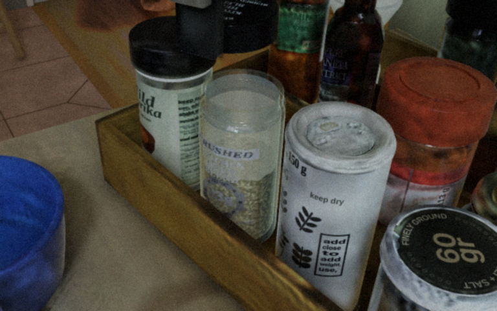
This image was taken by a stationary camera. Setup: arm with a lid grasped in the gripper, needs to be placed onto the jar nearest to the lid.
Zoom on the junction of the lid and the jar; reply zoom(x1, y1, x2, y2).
zoom(110, 0, 300, 190)
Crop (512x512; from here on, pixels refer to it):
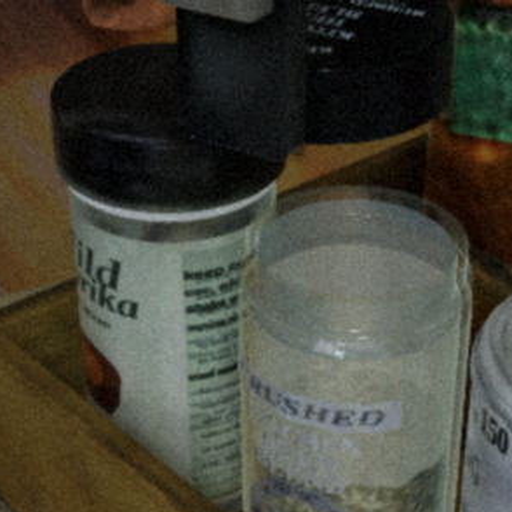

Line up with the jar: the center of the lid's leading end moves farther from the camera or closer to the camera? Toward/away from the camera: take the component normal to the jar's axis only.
Closer

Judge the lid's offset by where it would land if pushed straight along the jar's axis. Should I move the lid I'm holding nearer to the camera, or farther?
I should move it nearer.

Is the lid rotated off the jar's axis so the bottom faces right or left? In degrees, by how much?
0.2° left

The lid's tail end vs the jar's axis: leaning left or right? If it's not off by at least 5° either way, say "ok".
ok

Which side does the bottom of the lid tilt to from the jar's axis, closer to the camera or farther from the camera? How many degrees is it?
0.1° farther

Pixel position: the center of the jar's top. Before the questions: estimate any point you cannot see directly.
[357, 240]

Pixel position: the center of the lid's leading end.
[320, 83]

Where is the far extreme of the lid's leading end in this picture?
[322, 29]

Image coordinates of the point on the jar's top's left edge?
[243, 237]

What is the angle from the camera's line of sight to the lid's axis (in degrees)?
64.6

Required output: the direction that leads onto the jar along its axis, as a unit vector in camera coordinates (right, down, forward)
[-0.03, 0.79, 0.61]

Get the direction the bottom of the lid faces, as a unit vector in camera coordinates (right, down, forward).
[-0.04, 0.79, 0.61]

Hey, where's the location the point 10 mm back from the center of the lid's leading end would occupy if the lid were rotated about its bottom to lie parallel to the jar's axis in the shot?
[321, 32]

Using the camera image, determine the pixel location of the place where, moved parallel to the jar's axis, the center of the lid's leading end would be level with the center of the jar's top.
[318, 227]
